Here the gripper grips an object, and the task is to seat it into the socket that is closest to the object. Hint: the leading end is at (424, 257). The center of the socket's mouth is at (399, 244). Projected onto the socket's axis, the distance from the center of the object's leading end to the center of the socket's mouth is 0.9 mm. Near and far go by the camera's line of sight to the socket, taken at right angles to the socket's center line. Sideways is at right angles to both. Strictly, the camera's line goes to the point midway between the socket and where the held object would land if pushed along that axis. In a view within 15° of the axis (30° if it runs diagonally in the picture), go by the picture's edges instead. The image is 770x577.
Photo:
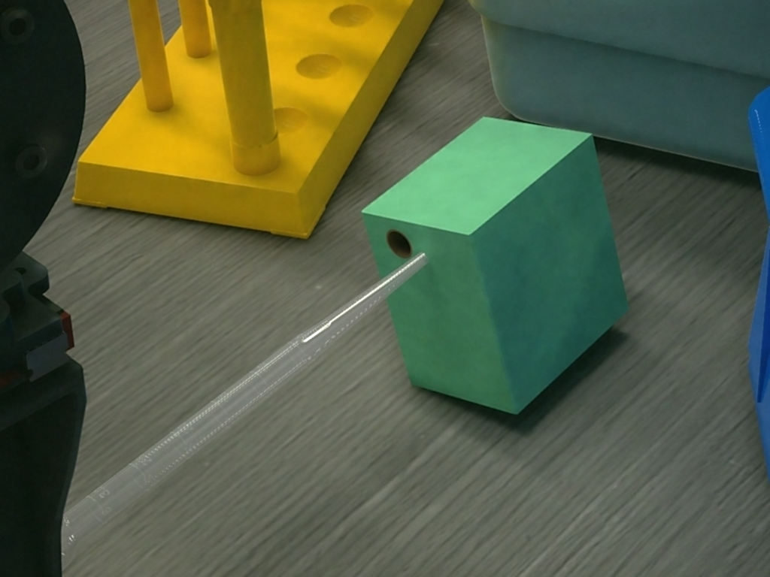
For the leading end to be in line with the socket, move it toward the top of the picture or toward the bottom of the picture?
up
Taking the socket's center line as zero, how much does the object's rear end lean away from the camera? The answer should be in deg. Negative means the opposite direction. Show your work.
Leading end at (424, 257)
50 mm back along its center line: (278, 369)
If it were straight, that would be at (290, 366)
The difference has a component of 12.3 px further from the camera
At about 2.16 px/mm, that's 12.3 / 2.16 = 5.7 mm
Its rear end leans asin(5.7 / 50) = 7° that way, so its leading end points nearer to the camera
Final answer: +7
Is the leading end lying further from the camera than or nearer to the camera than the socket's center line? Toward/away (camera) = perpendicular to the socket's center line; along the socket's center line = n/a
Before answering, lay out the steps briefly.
Leading end at (424, 257), socket at (399, 244)
Gap along the axis ≈ 0.9 mm
Pushed straight in, it lands at (426, 255)
Its miss has a component of 13.8 px nearer to the camera
Scale that way ≈ 2.34 px/mm
Offset = 13.8 / 2.34 = 5.9 mm
Final answer: nearer
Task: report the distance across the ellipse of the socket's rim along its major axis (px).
29 px
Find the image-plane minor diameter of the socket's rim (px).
17 px
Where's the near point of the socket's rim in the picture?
(405, 238)
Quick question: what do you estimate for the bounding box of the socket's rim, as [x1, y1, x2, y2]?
[387, 231, 410, 256]
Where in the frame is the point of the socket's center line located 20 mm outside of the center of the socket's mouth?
(347, 285)
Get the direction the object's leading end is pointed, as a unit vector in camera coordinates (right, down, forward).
[0.70, -0.54, 0.47]
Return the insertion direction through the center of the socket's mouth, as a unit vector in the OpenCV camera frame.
[0.64, -0.52, 0.57]
